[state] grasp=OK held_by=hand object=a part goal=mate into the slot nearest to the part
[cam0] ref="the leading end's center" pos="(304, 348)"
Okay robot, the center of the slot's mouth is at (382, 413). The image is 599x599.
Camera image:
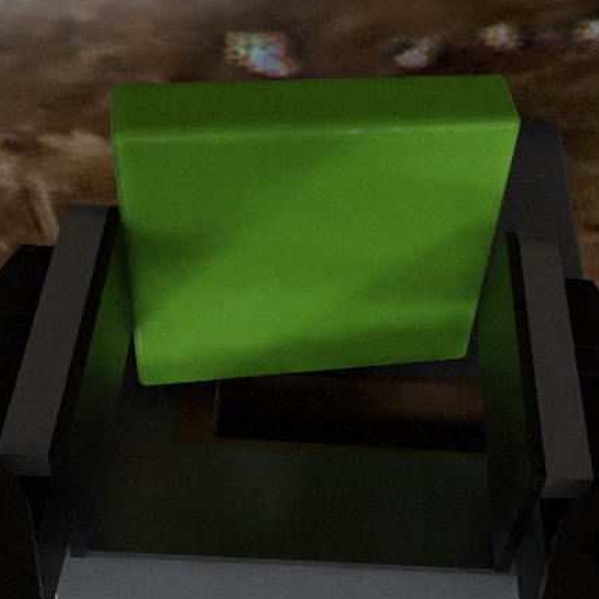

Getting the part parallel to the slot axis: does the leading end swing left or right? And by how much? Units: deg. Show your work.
Leading end at (304, 348)
30 mm back along its center line: (315, 209)
If it were straight, that would be at (317, 207)
The difference has a component of 1.8 px left
At about 7.7 px/mm, that's 1.8 / 7.7 = 0.2 mm
Its back end leans asin(0.2 / 30) = 0° that way
Answer: 0 degrees

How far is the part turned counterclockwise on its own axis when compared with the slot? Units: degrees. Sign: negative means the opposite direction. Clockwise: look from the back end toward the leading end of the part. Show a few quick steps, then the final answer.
Across its leading end, its midline runs from (138, 362) to (460, 335)
Matched to the slot, that would run from (140, 338) to (463, 357)
So it's rolled about 10° counterclockwise
Answer: 10

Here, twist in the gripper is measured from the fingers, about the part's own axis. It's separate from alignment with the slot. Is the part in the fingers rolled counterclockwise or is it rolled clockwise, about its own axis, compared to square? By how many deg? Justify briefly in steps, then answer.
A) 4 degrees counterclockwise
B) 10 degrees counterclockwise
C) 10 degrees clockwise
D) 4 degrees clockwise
Across its leading end, its midline runs from (138, 362) to (460, 335)
Square in the fingers, that would run from (140, 338) to (463, 357)
So it's rolled about 10° counterclockwise
Answer: B

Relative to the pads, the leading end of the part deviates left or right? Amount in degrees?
0 degrees

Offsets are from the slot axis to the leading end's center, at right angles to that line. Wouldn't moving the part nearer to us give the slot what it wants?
Yes

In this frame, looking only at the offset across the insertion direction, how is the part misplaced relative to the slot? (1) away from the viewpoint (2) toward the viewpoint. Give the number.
1

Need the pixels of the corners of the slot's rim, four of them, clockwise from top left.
(218, 370), (542, 391), (549, 456), (209, 437)

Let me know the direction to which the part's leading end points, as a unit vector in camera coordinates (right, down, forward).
[-0.12, 0.69, 0.72]

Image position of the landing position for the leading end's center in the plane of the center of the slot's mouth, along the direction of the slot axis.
(301, 377)

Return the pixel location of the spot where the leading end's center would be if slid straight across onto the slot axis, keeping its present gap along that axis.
(388, 384)
